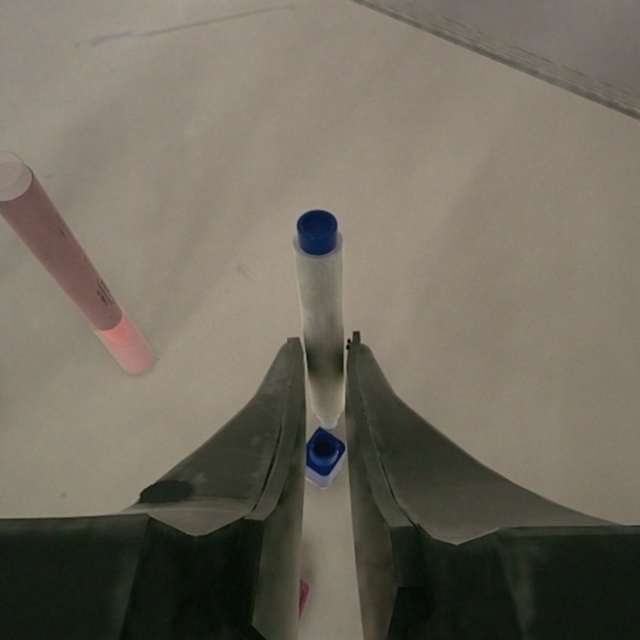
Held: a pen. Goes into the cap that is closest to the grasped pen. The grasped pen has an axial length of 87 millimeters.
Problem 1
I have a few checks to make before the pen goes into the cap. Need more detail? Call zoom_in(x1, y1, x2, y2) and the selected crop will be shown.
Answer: zoom_in(260, 360, 380, 480)
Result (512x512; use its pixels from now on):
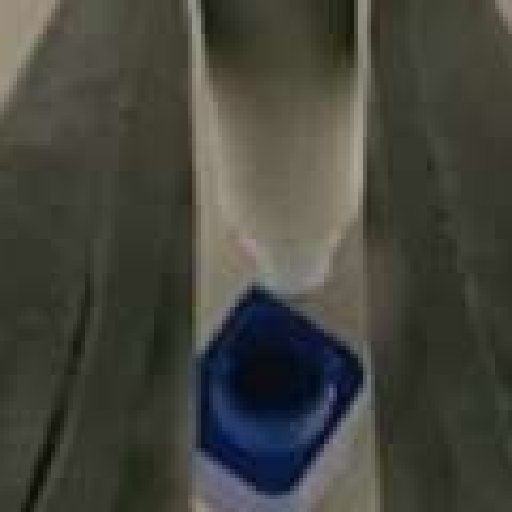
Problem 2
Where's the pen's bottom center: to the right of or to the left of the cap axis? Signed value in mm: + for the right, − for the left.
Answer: +1
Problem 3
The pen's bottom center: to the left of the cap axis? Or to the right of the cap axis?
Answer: Right
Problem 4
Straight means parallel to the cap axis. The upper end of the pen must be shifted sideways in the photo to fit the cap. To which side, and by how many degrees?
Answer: Right, 3°
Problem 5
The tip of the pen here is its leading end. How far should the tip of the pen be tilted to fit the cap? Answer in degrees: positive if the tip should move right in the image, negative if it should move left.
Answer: -3°
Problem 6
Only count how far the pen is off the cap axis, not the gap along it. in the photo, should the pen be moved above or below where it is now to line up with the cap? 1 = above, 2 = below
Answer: 2
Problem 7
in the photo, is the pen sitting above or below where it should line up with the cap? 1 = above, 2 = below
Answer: 1
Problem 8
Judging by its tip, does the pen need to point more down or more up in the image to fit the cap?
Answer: up
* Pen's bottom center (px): (296, 288)
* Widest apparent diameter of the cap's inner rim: 101 px
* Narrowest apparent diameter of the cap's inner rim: 99 px
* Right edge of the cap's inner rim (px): (324, 364)
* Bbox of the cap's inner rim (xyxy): [224, 314, 324, 414]
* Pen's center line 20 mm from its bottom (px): (287, 154)
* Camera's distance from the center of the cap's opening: 19.0 cm
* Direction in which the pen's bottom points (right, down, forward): [0.04, 0.57, 0.82]
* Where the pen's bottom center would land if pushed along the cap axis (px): (292, 324)
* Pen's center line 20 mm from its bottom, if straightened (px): (304, 205)
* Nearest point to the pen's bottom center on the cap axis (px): (276, 330)
